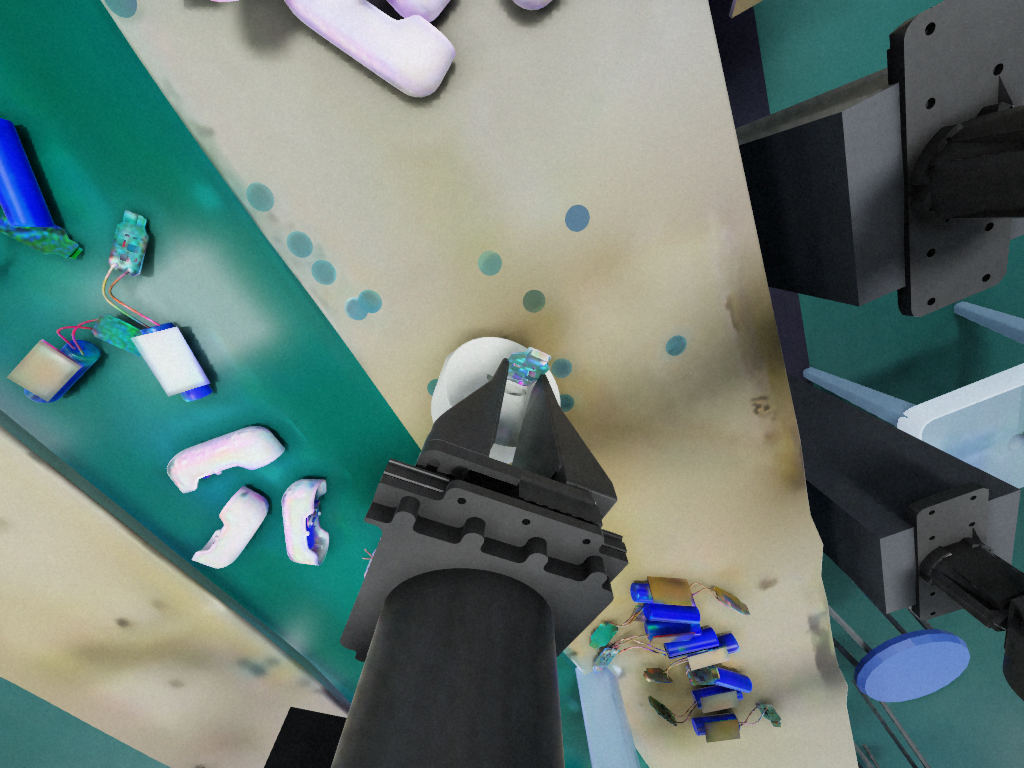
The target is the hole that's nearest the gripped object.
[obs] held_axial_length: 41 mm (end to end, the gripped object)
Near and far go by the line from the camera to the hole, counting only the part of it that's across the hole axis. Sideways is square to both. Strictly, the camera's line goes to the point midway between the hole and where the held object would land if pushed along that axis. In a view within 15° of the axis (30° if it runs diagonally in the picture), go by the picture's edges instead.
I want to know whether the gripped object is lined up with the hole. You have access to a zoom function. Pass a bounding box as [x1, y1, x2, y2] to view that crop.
[450, 300, 580, 430]
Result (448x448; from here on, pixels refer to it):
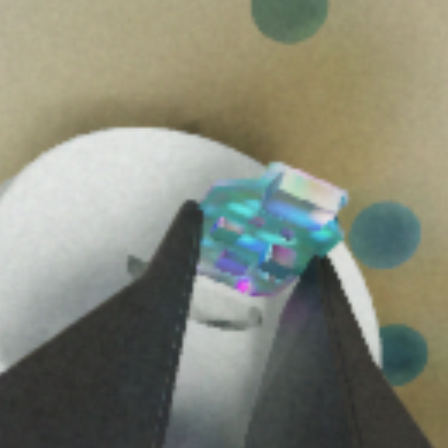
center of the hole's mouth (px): [193, 300]
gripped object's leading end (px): [212, 279]
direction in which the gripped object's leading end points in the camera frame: [-0.34, 0.32, 0.88]
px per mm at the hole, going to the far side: 4.7
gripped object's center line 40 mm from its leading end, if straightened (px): [325, 137]
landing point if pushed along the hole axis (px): [195, 300]
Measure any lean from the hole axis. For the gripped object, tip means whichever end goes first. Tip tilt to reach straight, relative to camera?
11° toward the camera.
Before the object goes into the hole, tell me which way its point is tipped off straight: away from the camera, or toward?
Away
